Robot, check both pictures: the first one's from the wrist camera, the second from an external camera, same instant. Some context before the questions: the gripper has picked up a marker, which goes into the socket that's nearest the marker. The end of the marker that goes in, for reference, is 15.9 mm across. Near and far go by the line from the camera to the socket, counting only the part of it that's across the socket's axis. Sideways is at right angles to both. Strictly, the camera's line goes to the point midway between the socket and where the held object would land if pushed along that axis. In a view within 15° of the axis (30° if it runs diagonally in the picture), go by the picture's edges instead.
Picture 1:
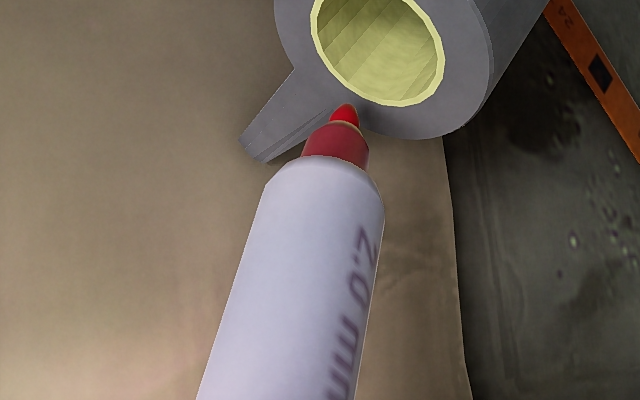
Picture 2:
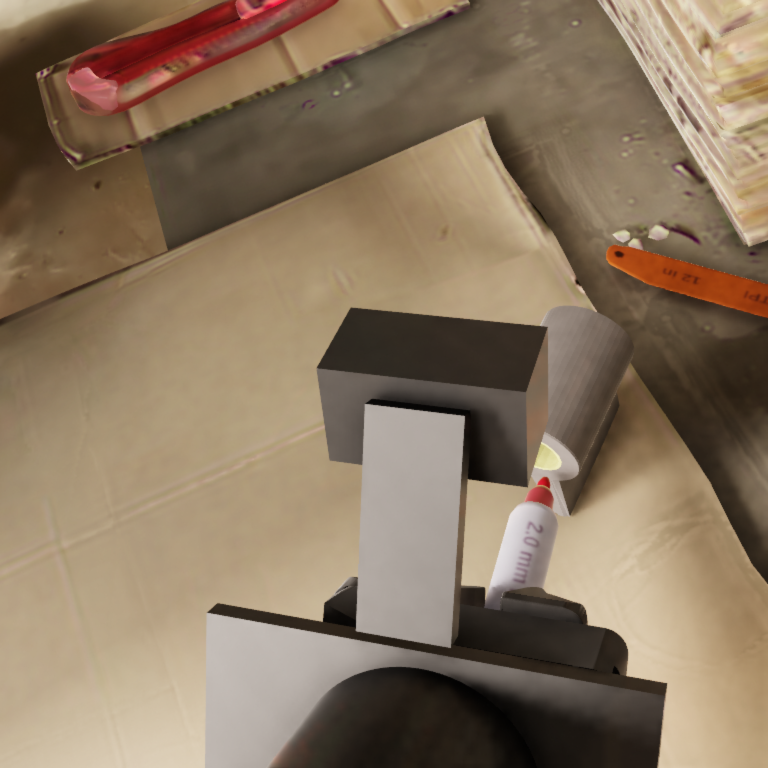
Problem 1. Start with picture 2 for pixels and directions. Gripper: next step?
Swing the marker's back end 7° to the left and 18° away from the viewer, pivoting on its leading end. Move the marker 7.6 mm to the left and 6.7 mm toward the viewer. Then push it straight in.
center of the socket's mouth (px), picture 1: (375, 45)
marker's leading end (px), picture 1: (347, 108)
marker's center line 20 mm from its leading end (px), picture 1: (322, 211)
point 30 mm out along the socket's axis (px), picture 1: (253, 192)
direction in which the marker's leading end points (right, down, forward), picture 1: [0.19, -0.74, 0.65]
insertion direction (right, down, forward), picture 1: [0.50, -0.67, 0.55]
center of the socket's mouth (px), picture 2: (532, 452)
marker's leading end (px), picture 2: (545, 478)
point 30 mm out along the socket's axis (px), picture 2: (495, 529)
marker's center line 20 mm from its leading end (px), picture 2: (533, 523)
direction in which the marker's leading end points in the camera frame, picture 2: [0.28, -0.67, 0.69]
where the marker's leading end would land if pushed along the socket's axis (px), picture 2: (549, 469)
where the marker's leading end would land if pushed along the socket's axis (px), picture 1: (358, 94)
